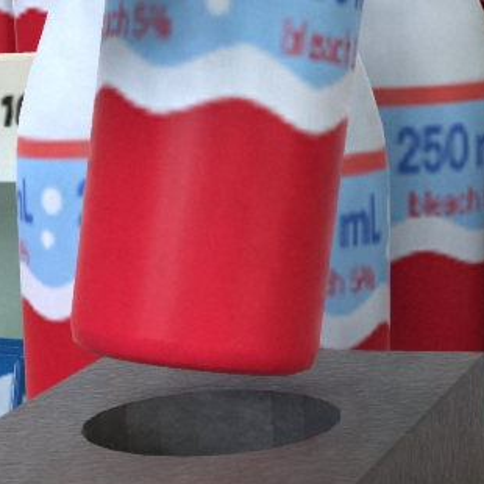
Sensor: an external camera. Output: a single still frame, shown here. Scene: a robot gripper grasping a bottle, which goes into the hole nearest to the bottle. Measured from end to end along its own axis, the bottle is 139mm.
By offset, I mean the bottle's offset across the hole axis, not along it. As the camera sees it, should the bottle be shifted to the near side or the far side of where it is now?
the near side
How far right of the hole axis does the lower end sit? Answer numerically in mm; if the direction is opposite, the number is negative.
-2.9
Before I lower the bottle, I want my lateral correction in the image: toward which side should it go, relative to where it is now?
The right.
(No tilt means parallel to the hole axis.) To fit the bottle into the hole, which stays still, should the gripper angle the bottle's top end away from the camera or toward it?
Angle the top end 8 degrees toward the camera.
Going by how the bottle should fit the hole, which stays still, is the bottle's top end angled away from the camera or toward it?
The top end is angled 8 degrees away from the camera.
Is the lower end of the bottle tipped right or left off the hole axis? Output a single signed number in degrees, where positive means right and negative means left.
-10
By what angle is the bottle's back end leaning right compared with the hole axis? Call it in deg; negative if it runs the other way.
10
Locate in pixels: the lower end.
(191, 361)
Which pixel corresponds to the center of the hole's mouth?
(210, 421)
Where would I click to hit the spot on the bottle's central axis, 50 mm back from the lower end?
(224, 83)
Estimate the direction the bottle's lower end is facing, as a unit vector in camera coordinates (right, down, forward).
[-0.11, 0.98, 0.15]
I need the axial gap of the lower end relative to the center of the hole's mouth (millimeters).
8.3 mm
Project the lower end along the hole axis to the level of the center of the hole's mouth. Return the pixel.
(193, 405)
